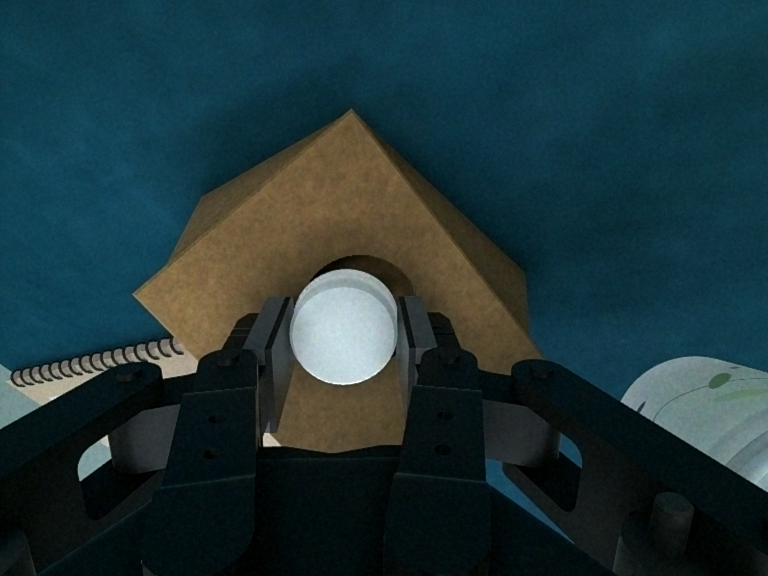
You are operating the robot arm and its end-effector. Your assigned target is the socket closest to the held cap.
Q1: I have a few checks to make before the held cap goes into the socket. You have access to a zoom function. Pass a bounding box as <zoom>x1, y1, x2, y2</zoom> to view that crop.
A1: <zoom>200, 190, 450, 440</zoom>
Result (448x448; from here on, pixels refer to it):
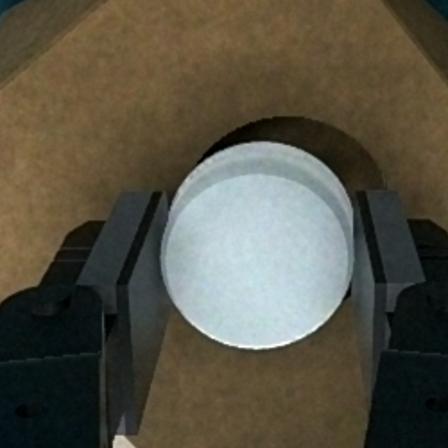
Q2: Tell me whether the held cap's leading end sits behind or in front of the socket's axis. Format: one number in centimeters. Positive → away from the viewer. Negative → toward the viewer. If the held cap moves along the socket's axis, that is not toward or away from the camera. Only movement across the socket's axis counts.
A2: 0.14
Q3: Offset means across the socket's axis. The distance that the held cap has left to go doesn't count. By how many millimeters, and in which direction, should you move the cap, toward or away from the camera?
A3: 1.4 mm toward the camera
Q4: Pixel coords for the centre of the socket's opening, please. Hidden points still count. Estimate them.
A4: [286, 219]
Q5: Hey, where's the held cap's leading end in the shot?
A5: [262, 230]
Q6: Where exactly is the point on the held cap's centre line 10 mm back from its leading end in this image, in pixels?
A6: [260, 249]
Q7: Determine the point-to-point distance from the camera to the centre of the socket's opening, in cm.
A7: 16.7 cm
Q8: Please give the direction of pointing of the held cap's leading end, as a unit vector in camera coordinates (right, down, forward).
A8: [-0.04, -0.25, 0.97]
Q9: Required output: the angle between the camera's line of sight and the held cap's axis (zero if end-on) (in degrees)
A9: 17
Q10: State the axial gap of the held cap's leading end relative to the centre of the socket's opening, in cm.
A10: 0.15
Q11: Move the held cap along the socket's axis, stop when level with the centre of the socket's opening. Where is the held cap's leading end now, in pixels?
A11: [262, 227]
